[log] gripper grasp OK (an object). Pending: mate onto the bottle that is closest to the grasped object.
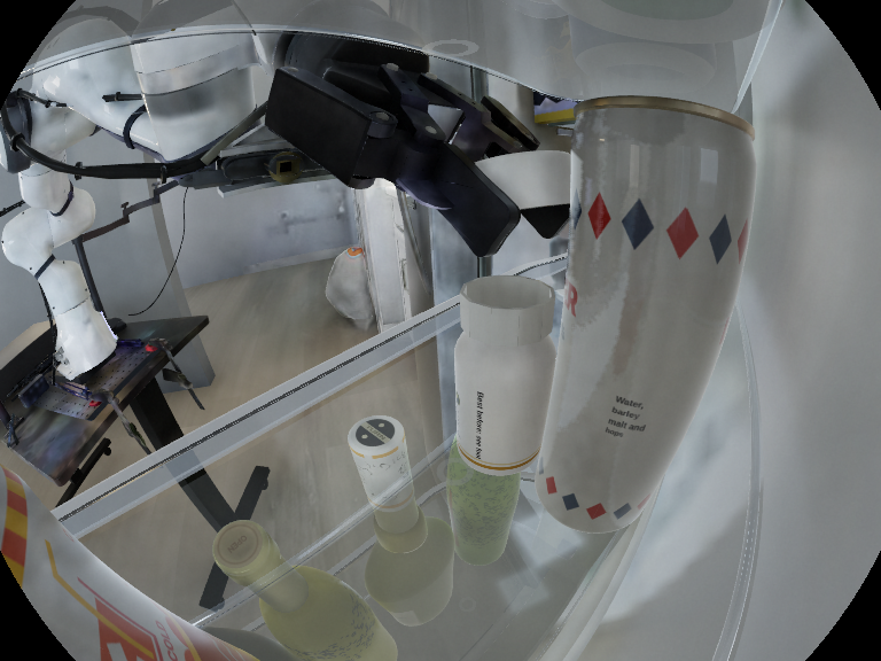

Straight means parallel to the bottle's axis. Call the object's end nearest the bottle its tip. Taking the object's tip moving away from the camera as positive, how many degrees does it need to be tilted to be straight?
8°
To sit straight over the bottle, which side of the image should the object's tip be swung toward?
Left
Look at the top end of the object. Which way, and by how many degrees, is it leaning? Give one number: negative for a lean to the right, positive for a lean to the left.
+10°
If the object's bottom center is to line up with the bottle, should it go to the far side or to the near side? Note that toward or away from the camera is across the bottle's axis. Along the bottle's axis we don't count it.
near side
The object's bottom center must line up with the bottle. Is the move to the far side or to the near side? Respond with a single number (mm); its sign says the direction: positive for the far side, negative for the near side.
-6.5
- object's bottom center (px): (523, 208)
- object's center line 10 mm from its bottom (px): (519, 183)
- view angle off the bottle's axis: 69°
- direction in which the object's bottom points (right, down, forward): [0.19, 0.94, 0.30]
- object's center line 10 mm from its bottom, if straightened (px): (524, 183)
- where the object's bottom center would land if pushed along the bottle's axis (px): (521, 284)
